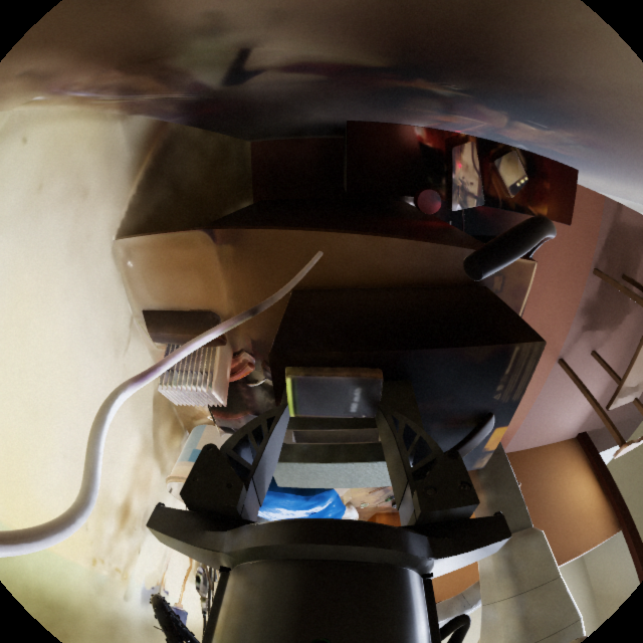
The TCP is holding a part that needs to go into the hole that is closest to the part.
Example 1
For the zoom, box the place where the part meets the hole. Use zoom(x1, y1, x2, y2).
zoom(270, 340, 440, 510)
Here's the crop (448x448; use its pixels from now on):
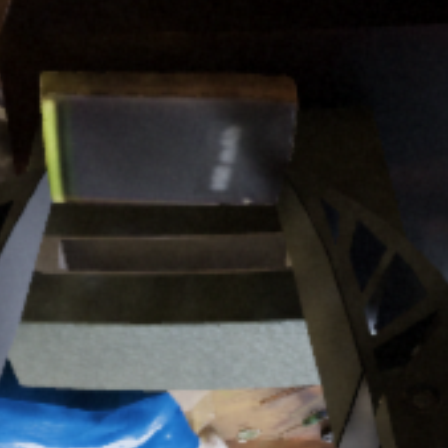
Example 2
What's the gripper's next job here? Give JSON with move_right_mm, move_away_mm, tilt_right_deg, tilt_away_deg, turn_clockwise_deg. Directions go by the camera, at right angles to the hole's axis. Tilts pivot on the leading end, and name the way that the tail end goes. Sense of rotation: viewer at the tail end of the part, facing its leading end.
{"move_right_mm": 0.3, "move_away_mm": -1.9, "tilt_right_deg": -1, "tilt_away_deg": 1, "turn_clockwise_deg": 0}
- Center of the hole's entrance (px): [174, 254]
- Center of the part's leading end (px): [168, 199]
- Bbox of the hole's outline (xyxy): [55, 234, 294, 270]
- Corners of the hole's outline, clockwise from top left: [60, 239], [290, 234], [294, 266], [55, 270]
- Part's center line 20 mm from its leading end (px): [165, 142]
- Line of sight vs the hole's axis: 37°
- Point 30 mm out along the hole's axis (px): [167, 179]
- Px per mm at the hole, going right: 3.8
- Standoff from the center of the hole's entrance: 20.7 mm
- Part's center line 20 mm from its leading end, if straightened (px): [163, 141]
